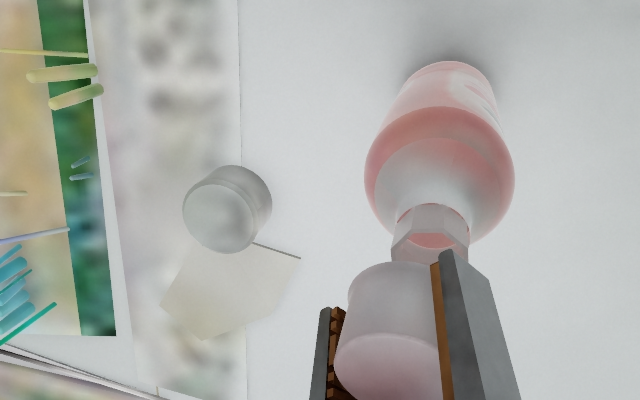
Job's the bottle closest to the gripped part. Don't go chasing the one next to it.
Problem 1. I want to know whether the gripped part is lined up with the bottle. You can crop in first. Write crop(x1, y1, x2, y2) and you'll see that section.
crop(290, 120, 570, 400)
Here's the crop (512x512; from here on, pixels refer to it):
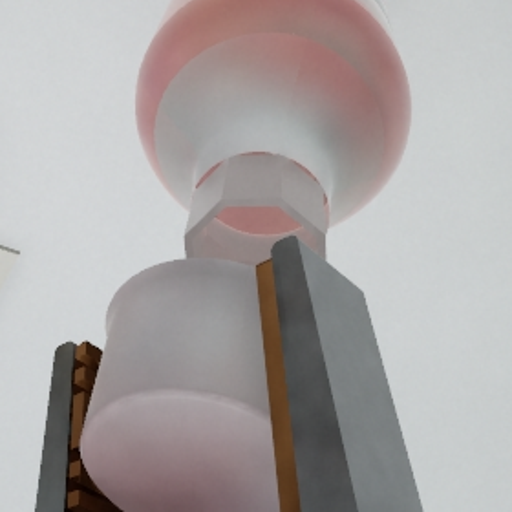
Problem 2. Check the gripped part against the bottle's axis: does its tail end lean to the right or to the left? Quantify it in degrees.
0°
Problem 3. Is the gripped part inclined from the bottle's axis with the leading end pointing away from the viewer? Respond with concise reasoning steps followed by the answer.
If it were straight, the gripped part would be seen about 33° from end-on
It's seen about 47° from end-on
Its tail end leans 47 - 33 = 14° away from the viewer, so its leading end points toward the viewer
Final answer: No
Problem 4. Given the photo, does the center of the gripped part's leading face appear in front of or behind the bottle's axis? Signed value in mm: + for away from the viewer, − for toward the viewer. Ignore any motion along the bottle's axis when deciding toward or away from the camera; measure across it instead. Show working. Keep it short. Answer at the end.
Leading end at (213, 341), bottle at (254, 261)
Gap along the axis ≈ 25.0 mm
Pushed straight on, it lands at (226, 258)
Its miss has a component of 1.3 px away from the viewer
Scale that way ≈ 5.33 px/mm
Offset = 1.3 / 5.33 = 0.2 mm
Final answer: 0.2
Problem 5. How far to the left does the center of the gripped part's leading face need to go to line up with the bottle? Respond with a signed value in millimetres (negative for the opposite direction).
-4.5
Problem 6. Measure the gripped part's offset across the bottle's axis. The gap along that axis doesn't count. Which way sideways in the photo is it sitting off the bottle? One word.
left
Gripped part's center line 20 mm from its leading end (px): (197, 458)
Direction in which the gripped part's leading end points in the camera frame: [0.24, -0.57, 0.79]
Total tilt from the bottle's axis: 13°
